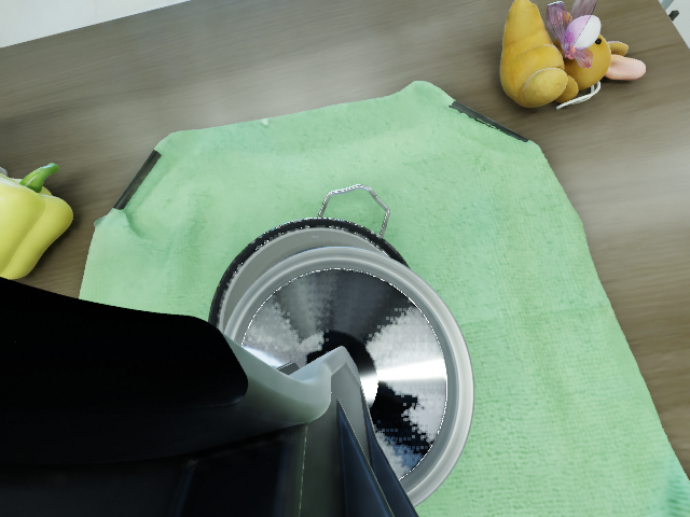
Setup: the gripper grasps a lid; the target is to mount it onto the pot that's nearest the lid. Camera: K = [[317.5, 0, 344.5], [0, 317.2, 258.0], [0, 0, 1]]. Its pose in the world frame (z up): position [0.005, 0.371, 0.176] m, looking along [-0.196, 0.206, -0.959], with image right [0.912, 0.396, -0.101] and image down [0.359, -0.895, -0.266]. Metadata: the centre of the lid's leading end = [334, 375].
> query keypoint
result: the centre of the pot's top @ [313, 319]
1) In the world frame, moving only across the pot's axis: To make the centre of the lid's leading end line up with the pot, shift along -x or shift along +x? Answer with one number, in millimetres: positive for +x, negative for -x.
-20

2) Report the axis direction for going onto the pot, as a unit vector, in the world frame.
[0.00, 0.00, -1.00]

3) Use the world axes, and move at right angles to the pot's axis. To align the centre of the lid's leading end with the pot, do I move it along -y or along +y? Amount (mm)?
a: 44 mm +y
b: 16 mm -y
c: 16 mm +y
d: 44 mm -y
c

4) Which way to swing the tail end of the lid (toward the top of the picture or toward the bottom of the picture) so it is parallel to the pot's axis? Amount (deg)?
up, 8°

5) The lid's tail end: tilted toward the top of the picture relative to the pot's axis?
no

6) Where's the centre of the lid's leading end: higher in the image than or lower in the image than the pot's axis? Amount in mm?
lower, 22 mm

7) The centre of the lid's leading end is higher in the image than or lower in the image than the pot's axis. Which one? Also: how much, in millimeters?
lower, 22 mm

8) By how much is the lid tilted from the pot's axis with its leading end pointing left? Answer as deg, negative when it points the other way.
-8

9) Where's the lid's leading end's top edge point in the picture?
[331, 263]

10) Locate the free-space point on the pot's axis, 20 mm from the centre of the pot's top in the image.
[303, 315]

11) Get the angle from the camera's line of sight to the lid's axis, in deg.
20°

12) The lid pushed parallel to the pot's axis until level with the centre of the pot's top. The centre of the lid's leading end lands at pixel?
[339, 372]
